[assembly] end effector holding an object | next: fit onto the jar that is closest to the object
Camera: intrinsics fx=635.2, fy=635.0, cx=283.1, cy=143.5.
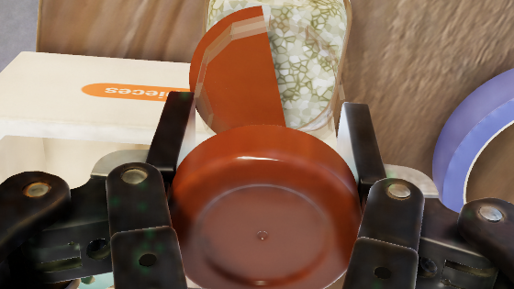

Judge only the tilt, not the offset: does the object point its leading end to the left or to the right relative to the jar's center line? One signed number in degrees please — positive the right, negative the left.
0
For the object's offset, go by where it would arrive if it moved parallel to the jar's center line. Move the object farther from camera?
No
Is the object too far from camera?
Yes
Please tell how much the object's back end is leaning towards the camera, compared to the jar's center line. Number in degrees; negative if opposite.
-4
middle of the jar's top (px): [268, 98]
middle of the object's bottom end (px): [264, 203]
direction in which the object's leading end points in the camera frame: [0.00, -0.56, 0.83]
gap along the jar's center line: 24.4 mm
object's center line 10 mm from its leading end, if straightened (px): [262, 229]
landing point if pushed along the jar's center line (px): [266, 150]
